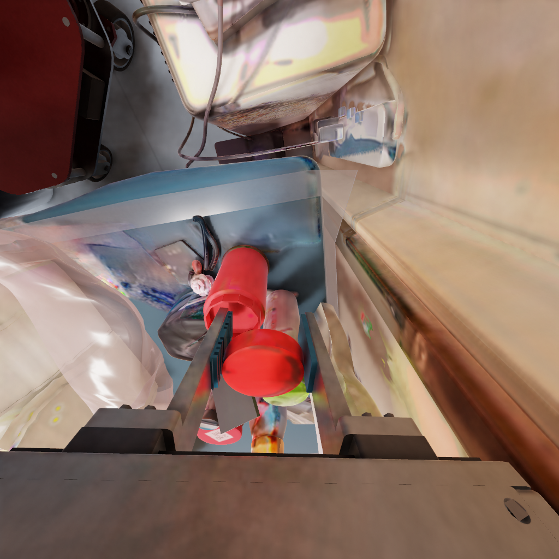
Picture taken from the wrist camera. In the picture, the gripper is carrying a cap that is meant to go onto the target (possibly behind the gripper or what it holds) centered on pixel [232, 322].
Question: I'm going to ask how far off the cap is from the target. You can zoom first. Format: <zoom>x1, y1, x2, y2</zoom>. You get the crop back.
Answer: <zoom>160, 240, 370, 450</zoom>
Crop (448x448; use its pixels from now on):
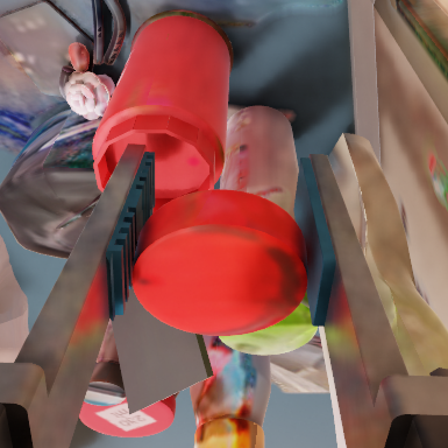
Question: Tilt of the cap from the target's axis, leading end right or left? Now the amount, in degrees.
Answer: 1° right
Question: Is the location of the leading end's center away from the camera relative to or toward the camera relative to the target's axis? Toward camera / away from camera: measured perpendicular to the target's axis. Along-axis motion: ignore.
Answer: Toward
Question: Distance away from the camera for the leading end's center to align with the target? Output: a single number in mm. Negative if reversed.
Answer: 5.0
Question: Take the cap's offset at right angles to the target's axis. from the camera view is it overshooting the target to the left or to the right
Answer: to the right
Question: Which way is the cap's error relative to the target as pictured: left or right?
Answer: Right
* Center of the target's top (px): (155,176)
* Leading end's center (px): (222,249)
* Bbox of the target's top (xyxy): [93, 129, 214, 217]
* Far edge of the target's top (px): (151,217)
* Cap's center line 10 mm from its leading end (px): (220,280)
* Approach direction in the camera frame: [-0.02, -0.53, 0.85]
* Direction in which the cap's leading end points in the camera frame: [-0.01, -0.51, 0.86]
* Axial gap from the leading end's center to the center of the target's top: 31.0 mm
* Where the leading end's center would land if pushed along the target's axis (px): (225,173)
